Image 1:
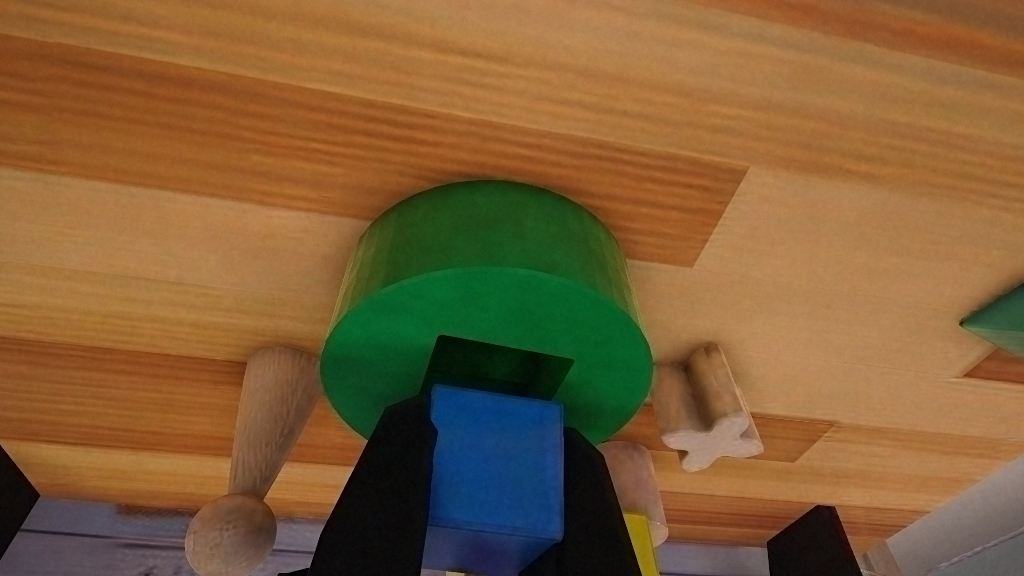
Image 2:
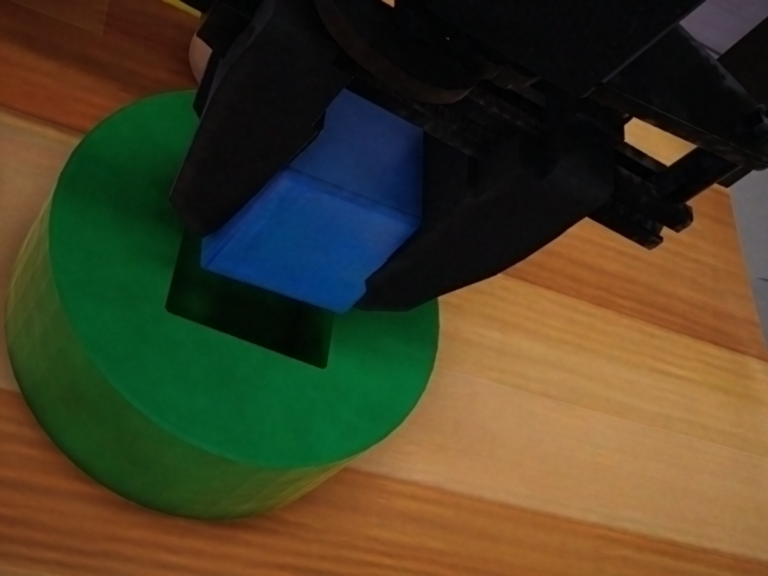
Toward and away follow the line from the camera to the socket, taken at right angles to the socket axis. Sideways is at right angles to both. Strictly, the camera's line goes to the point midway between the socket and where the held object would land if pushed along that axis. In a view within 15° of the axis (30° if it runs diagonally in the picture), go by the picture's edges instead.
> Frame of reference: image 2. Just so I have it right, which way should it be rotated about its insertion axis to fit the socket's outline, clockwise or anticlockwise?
Clockwise

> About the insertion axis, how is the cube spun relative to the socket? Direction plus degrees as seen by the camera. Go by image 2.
CCW 7°

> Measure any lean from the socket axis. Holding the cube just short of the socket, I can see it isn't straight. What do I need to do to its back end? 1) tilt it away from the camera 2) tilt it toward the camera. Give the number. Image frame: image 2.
2

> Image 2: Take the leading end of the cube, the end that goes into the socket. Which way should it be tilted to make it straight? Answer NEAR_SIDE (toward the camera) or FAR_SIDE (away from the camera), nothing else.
FAR_SIDE

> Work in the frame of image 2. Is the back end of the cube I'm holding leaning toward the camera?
No.

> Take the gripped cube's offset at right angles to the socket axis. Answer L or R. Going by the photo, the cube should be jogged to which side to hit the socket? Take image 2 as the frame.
R

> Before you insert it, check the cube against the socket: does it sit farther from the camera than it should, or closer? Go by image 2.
Farther

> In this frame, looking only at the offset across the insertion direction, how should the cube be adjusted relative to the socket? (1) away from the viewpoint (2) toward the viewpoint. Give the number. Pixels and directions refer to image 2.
2

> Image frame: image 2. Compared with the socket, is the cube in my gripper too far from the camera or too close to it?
It's too far from the camera.

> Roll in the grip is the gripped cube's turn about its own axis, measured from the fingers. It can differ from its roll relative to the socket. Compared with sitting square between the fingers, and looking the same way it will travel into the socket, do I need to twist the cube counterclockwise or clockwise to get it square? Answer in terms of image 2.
clockwise

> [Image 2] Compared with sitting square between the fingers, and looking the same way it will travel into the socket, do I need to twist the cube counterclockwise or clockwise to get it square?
clockwise
